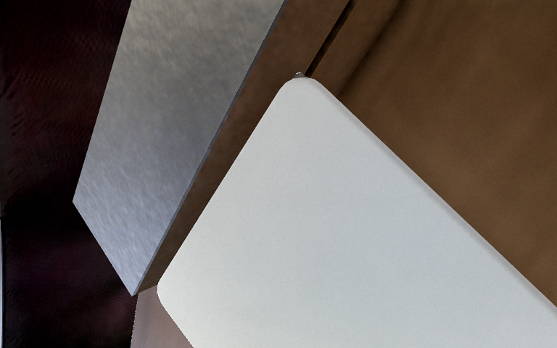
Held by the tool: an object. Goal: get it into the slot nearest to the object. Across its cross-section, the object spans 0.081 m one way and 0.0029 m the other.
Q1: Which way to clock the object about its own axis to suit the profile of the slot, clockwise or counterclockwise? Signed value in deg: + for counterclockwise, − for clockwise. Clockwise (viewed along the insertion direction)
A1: 3
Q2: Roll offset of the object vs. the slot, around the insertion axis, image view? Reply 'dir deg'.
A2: cw 3
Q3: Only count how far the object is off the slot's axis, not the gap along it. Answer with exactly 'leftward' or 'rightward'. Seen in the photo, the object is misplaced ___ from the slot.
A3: leftward
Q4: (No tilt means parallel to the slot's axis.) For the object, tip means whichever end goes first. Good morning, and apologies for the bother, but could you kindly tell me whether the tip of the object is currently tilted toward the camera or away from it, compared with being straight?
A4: Toward
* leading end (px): (211,200)
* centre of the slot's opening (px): (290,103)
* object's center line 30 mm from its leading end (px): (294,297)
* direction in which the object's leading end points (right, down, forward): [-0.65, -0.70, 0.28]
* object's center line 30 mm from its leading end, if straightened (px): (289,300)
